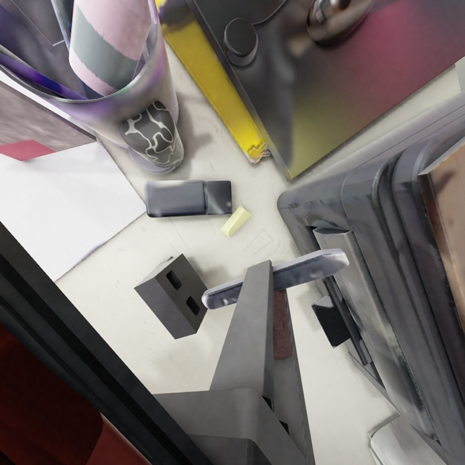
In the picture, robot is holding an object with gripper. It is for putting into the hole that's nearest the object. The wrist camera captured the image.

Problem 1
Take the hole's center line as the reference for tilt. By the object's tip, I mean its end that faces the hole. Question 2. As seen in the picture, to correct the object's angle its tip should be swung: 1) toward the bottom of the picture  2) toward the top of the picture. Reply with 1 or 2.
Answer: 1
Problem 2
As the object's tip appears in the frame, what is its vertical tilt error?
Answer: Tip tilted up
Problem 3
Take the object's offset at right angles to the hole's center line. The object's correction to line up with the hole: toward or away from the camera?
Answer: Away
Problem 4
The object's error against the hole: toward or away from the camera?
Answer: Toward
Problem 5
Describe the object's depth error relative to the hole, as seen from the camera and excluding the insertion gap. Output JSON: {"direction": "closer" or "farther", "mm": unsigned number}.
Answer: {"direction": "closer", "mm": 3.2}
